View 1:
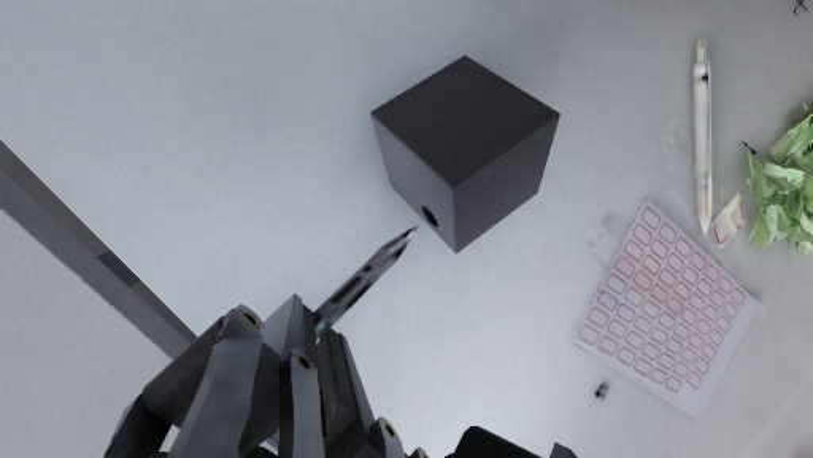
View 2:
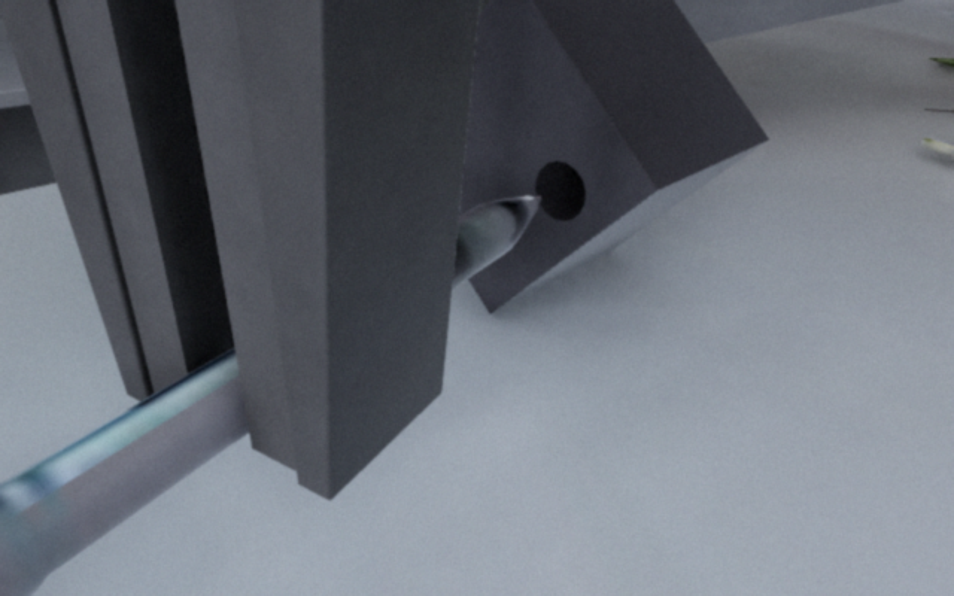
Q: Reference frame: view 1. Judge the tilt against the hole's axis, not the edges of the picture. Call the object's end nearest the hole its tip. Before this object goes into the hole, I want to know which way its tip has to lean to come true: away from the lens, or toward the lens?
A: Away from the lens
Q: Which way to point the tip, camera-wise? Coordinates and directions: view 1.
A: Away from the camera.
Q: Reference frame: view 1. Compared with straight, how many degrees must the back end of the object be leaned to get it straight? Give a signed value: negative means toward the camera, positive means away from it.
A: -4°
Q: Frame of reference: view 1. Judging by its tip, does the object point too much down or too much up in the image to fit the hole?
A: up
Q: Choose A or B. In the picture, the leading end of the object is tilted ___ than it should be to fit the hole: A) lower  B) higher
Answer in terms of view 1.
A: B
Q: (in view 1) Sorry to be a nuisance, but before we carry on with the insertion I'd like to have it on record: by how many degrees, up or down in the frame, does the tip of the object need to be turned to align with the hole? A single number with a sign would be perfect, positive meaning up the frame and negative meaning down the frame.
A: -9°
